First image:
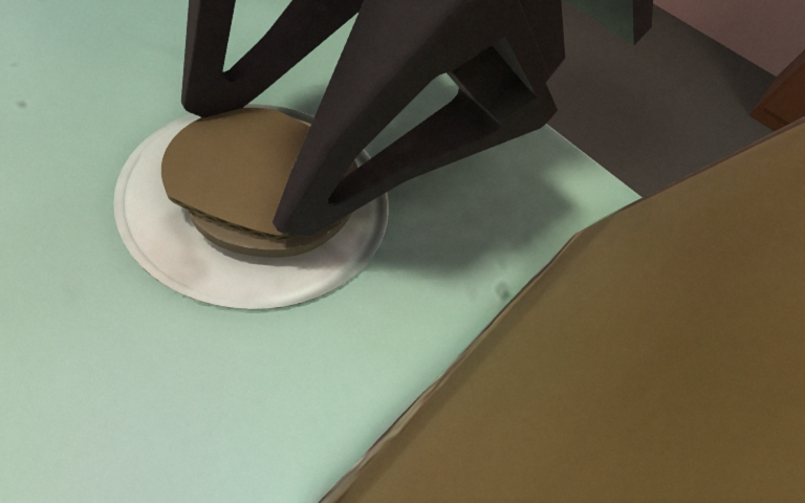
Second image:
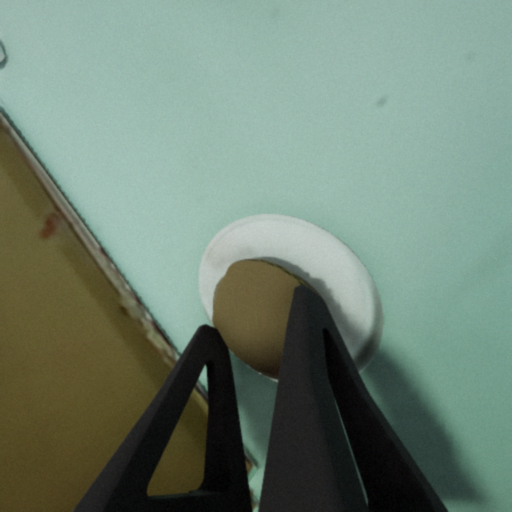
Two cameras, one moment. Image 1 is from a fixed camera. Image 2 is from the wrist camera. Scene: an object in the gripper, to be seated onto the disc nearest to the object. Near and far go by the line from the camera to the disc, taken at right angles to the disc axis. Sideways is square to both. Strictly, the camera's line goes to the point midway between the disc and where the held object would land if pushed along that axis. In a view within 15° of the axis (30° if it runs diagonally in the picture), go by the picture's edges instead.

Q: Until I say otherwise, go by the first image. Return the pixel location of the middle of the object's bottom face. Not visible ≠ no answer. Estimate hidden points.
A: (257, 172)
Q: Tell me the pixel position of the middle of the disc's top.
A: (273, 175)
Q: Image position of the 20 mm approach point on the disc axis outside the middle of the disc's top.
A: (271, 126)
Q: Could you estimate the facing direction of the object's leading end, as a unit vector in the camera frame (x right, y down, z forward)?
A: [-0.22, 0.54, 0.81]
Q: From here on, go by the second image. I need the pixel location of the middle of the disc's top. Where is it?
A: (266, 325)
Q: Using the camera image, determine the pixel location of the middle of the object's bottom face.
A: (263, 317)
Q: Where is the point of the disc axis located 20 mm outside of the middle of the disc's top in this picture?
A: (242, 354)
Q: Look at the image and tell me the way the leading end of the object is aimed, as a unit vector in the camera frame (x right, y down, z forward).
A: [0.47, -0.34, 0.81]
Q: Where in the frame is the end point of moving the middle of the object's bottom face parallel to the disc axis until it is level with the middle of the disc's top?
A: (264, 316)
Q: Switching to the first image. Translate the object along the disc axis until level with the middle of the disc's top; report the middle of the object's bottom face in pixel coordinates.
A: (258, 175)
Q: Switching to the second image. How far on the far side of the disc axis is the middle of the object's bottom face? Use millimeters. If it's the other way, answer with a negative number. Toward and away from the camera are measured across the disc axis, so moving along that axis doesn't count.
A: -3
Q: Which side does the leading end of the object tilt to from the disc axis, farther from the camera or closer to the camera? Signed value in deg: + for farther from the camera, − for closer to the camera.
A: -1
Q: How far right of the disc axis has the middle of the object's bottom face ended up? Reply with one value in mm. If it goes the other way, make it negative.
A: -3
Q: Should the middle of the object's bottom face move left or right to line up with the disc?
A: right
